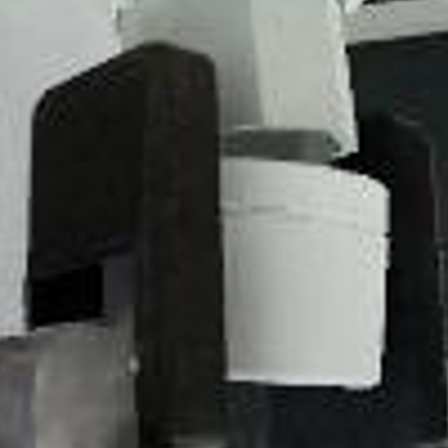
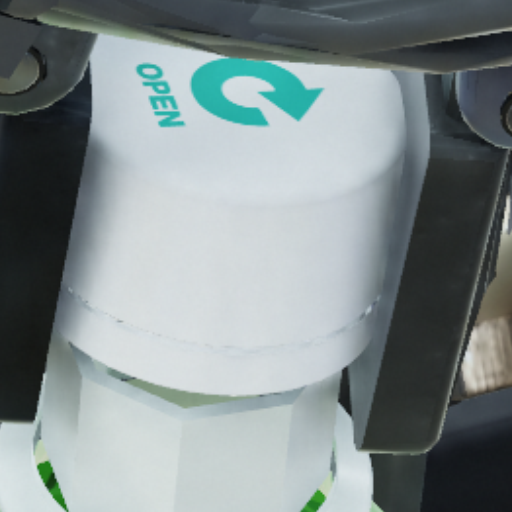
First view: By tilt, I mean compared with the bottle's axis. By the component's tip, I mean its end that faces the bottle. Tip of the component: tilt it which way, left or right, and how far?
8° to the left

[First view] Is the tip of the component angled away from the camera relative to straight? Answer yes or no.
no

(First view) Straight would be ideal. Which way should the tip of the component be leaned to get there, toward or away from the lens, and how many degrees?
Away from the lens, 2°

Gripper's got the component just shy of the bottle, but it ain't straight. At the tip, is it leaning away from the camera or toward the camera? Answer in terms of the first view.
Toward
